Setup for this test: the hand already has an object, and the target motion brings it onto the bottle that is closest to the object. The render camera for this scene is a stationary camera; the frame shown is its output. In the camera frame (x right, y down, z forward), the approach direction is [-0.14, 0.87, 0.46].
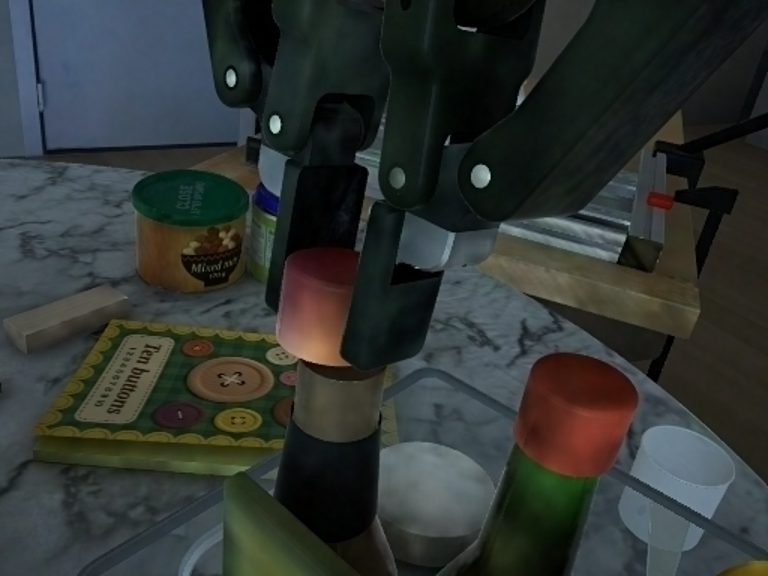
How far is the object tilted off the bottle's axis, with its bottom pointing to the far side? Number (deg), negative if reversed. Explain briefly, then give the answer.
Bottom at [328, 340]
10 mm back along its center line: [335, 302]
If it were straight, that would be at [333, 303]
The difference has a component of 2.0 px to the far side
At about 2.14 px/mm, that's 2.0 / 2.14 = 0.9 mm
Its back end leans asin(0.9 / 10) = 5° that way, so its bottom points to the near side
Answer: -5

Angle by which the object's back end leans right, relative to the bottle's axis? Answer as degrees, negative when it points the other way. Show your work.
Bottom at [328, 340]
10 mm back along its center line: [335, 302]
If it were straight, that would be at [333, 303]
The difference has a component of 1.8 px right
At about 4.36 px/mm, that's 1.8 / 4.36 = 0.4 mm
Its back end leans asin(0.4 / 10) = 2° that way, so its bottom points left
Answer: 2

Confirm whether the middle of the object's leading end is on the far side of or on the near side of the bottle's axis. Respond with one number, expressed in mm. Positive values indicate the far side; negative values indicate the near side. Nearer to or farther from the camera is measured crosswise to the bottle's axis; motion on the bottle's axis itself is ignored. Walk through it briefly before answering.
Bottom at [328, 340], bottle at [344, 354]
Gap along the axis ≈ 2.8 mm
Pushed straight on, it lands at [327, 349]
Its miss has a component of 2.9 px to the far side
Scale that way ≈ 2.34 px/mm
Offset = 2.9 / 2.34 = 1.2 mm
Answer: 1.2

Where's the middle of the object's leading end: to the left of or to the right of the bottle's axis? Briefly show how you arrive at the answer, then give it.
Bottom at [328, 340], bottle at [344, 354]
Gap along the axis ≈ 2.8 mm
Pushed straight on, it lands at [327, 349]
Its miss has a component of 16.8 px left
Scale that way ≈ 4.22 px/mm
Offset = 16.8 / 4.22 = 4.0 mm
Answer: Left

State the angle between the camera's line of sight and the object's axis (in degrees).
63

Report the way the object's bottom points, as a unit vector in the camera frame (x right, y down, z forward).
[-0.18, 0.91, 0.38]

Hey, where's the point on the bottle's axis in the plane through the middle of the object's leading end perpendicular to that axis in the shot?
[345, 345]
